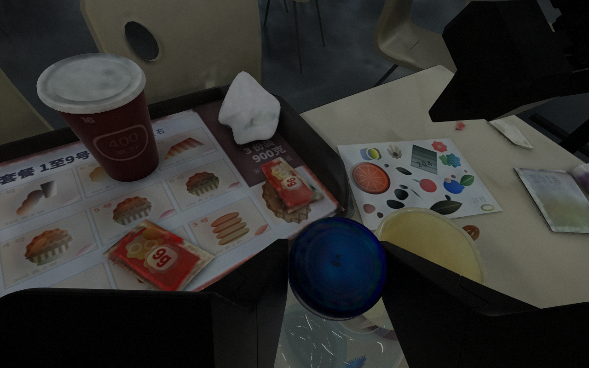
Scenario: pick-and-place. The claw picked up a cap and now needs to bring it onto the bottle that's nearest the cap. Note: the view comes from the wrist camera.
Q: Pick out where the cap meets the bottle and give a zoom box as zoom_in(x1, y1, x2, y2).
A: zoom_in(220, 118, 470, 368)
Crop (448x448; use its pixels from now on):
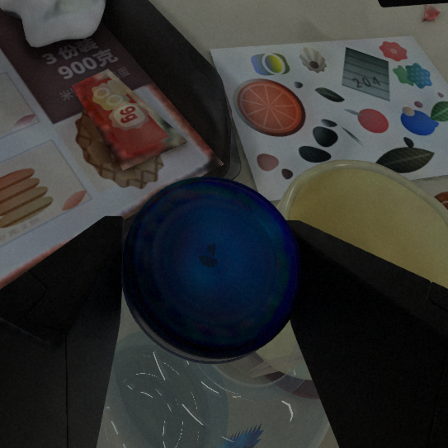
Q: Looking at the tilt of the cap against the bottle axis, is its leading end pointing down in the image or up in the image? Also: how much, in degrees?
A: 10° up
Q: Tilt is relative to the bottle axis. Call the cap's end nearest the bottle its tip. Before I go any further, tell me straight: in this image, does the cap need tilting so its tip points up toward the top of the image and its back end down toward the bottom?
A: No
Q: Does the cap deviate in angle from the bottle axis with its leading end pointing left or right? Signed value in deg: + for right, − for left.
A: 7
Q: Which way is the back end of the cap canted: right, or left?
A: It's canted left.
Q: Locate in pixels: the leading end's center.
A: (202,274)
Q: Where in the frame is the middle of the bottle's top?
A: (268,301)
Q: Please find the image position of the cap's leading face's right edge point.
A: (282,276)
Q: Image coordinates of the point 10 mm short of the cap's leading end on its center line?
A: (209,264)
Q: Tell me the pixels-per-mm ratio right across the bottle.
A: 4.3
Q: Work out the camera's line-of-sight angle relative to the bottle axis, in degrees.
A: 27
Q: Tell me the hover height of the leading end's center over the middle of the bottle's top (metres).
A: 0.0142
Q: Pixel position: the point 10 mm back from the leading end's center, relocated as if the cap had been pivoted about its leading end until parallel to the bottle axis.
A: (215,255)
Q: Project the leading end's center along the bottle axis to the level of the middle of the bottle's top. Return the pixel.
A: (187,297)
